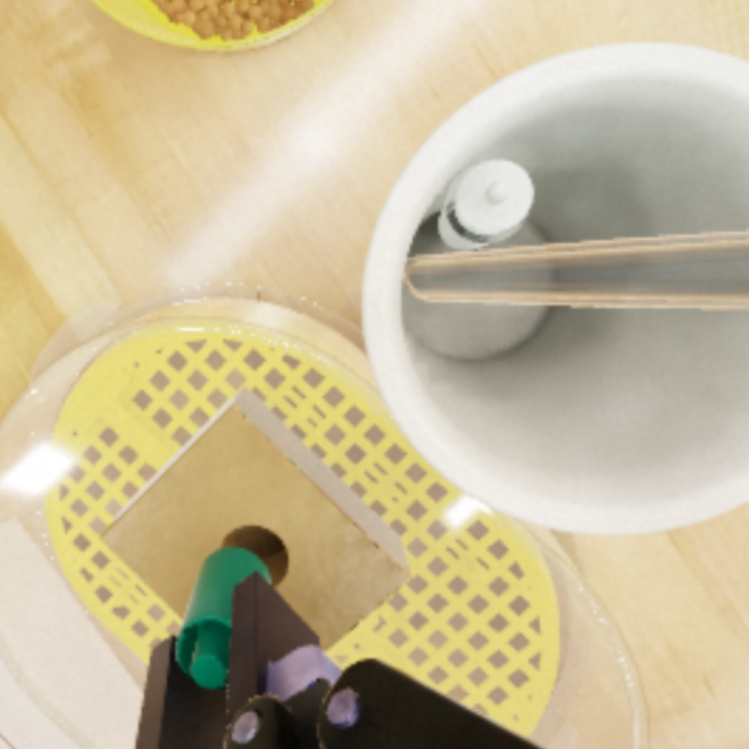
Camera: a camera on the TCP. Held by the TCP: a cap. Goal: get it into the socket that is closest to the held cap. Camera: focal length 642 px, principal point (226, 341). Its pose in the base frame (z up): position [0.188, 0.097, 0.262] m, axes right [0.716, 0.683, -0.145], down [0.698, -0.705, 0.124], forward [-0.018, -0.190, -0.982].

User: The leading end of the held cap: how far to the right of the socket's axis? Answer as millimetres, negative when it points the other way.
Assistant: -3.4
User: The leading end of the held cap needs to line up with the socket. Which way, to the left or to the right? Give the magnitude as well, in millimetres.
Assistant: Right, 3.4 mm
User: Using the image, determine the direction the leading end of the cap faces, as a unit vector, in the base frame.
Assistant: [0.00, 0.01, -1.00]
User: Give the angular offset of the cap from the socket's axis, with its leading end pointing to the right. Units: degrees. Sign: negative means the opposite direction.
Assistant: 0
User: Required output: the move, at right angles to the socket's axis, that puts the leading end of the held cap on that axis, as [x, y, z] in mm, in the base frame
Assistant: [3.1, 1.4, 0.0]
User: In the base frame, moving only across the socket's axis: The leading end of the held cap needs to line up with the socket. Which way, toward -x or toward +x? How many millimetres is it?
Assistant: +x, 3.1 mm
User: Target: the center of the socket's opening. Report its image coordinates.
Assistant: (253, 559)
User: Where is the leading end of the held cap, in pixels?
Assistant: (234, 582)
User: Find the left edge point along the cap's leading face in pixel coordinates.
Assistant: (198, 571)
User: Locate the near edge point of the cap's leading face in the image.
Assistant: (242, 548)
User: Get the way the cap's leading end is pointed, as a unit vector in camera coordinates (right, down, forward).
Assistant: [0.15, -0.13, 0.98]
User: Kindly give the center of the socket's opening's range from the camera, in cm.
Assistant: 18.7 cm
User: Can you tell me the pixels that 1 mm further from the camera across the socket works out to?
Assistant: 3.4
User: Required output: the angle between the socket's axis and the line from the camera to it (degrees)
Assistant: 26 degrees
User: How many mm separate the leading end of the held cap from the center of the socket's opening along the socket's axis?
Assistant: 15.6 mm
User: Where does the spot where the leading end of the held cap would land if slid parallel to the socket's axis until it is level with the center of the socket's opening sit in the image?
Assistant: (241, 554)
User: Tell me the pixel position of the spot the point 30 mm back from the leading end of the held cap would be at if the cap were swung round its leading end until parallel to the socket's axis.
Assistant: (214, 653)
